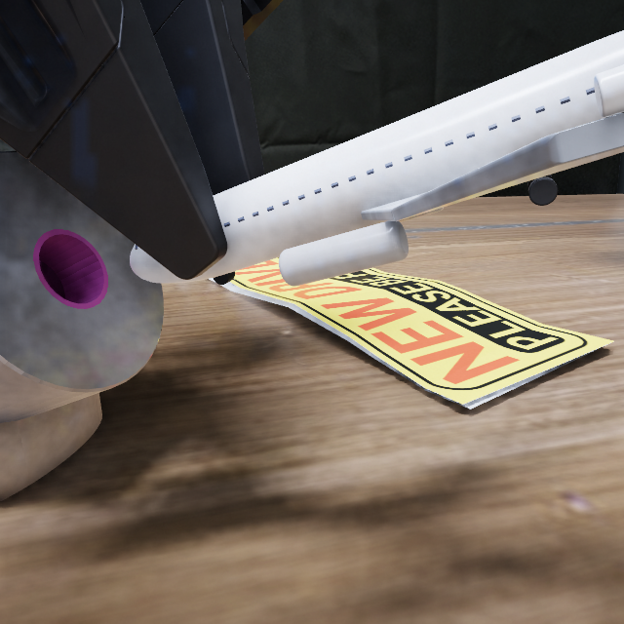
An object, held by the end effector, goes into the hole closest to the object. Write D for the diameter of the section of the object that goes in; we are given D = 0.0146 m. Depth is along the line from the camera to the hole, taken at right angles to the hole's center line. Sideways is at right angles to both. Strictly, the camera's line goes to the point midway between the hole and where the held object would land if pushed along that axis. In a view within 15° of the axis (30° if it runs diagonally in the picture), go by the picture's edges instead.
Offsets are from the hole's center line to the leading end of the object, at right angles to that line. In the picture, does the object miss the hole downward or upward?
It misses downward in the picture.
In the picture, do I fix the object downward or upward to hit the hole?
Fix it upward in the picture.
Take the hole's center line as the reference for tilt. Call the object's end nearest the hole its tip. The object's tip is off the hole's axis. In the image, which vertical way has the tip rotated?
Up
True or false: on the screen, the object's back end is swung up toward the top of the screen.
False
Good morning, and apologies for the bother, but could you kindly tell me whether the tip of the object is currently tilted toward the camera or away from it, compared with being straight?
Away
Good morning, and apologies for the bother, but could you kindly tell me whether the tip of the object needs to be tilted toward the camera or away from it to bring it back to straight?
Toward
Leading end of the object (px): [135, 265]
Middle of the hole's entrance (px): [73, 268]
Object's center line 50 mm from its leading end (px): [335, 197]
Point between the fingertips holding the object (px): [233, 256]
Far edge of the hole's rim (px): [97, 257]
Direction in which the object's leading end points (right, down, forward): [-0.88, 0.21, 0.43]
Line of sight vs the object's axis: 48 degrees
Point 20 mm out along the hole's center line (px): [132, 238]
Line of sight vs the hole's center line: 45 degrees
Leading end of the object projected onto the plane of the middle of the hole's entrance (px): [79, 292]
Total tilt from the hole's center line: 6 degrees
